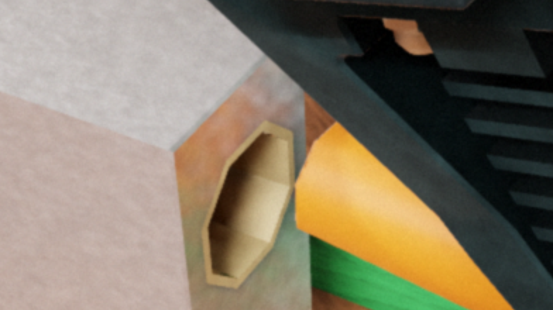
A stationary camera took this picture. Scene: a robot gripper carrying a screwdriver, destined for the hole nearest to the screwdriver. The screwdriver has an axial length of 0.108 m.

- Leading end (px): [327, 172]
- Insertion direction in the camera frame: [-0.80, -0.32, 0.50]
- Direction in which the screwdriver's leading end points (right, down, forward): [-0.75, -0.39, 0.54]
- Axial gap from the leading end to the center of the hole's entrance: 7.6 mm
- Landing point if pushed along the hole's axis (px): [282, 156]
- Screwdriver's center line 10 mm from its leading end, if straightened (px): [389, 193]
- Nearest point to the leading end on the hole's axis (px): [295, 223]

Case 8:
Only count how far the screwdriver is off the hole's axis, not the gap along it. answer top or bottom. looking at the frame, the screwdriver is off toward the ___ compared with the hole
top

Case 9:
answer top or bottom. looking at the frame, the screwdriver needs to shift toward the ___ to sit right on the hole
bottom

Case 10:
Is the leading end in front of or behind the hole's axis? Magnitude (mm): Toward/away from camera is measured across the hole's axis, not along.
4.7 mm behind

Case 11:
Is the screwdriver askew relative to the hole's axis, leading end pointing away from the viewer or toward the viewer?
Away

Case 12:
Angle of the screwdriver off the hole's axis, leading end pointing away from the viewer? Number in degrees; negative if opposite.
3

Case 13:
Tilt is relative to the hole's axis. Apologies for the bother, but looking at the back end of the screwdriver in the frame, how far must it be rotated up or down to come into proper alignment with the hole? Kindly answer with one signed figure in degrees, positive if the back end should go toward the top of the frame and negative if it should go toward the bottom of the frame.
+5°

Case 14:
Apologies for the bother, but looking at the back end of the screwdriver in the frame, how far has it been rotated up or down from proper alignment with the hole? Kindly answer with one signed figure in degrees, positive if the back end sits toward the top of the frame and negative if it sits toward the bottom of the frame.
-5°
